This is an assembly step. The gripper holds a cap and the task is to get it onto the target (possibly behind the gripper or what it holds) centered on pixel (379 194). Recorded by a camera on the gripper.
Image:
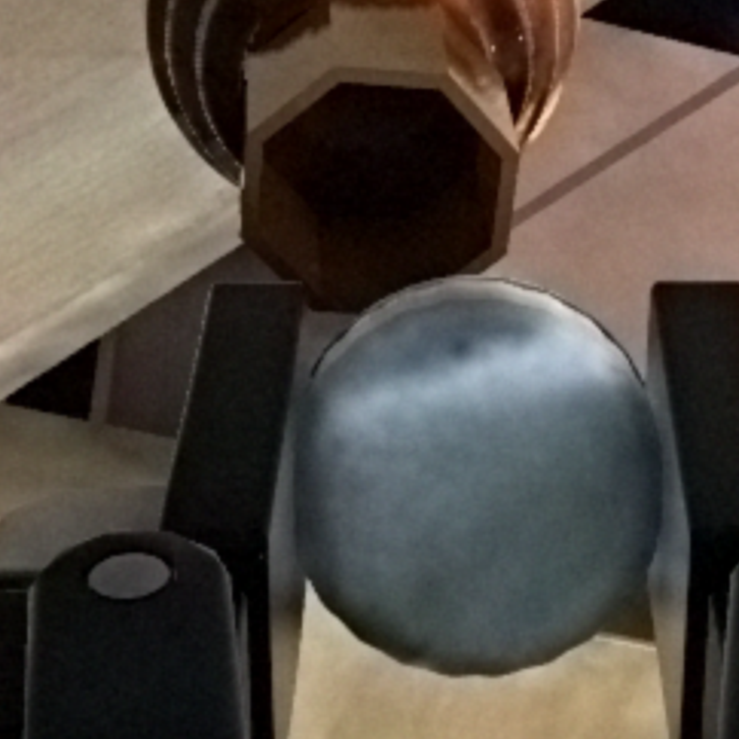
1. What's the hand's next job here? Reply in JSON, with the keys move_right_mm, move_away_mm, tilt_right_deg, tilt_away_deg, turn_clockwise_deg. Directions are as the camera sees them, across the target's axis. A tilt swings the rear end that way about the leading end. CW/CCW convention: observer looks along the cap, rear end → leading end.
{"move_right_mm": -5.0, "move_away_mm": -15.3, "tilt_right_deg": 1, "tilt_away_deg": 26, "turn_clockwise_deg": 0}

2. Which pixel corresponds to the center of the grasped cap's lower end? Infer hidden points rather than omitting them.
[474, 460]

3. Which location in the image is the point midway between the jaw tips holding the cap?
[476, 393]

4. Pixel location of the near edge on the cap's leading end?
[452, 275]

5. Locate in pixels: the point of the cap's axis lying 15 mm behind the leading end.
[477, 483]

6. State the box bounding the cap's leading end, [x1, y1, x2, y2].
[290, 276, 657, 641]

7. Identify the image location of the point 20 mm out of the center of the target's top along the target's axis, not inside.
[390, 308]

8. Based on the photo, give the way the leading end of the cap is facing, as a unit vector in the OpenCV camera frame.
[-0.04, -0.07, 1.00]

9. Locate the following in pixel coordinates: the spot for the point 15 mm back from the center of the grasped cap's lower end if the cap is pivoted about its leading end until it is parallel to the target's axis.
[490, 566]

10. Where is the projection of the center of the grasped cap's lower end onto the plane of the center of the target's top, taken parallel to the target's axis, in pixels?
[457, 345]
